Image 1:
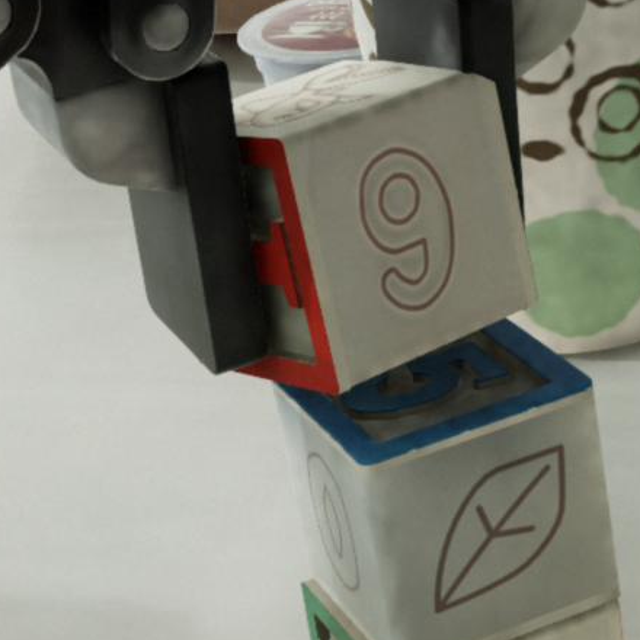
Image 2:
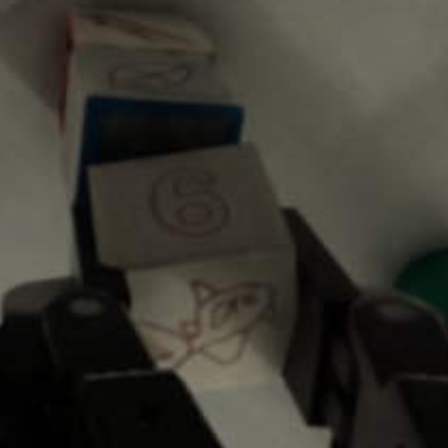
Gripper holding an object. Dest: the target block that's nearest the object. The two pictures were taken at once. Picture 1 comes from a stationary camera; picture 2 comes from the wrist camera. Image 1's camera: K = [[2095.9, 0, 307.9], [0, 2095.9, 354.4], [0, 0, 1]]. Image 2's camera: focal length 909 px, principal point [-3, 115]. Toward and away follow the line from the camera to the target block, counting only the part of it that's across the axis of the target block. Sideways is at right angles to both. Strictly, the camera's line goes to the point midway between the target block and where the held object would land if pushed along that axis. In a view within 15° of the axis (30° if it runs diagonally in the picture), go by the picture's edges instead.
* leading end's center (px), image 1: [366, 335]
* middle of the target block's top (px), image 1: [425, 375]
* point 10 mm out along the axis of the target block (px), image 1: [414, 298]
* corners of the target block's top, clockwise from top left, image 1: [264, 369], [483, 297], [598, 380], [360, 464]
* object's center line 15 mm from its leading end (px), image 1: [339, 216]
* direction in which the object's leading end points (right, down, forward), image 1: [0.22, 0.93, 0.29]
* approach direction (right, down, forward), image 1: [0.16, 0.89, 0.43]
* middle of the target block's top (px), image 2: [156, 172]
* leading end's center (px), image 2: [175, 215]
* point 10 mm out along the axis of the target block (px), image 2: [165, 197]
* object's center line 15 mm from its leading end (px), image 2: [189, 268]
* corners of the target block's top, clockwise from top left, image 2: [86, 95], [247, 106], [221, 244], [69, 234]
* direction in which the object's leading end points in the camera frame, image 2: [0.01, -0.52, 0.85]
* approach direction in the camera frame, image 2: [0.00, -0.38, 0.92]
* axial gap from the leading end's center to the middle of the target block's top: 3.9 mm
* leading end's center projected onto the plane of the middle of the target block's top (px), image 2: [172, 206]
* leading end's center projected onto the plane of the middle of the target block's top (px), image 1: [371, 364]
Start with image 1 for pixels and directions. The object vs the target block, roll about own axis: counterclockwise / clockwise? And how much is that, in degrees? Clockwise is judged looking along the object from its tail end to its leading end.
15° counterclockwise
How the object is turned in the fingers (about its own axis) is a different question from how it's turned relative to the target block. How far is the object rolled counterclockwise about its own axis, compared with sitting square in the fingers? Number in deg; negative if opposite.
12
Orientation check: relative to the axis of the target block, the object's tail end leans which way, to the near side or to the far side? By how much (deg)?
9° to the far side
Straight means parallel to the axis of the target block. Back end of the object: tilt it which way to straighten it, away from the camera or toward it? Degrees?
Toward the camera, 9°
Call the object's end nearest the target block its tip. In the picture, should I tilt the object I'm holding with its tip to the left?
Yes
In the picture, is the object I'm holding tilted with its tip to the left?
No
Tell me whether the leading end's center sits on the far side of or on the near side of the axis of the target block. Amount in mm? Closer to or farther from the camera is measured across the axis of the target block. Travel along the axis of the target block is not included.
5.1 mm to the far side
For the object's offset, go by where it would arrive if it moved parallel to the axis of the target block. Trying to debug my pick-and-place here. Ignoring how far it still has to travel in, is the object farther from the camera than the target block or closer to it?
Farther
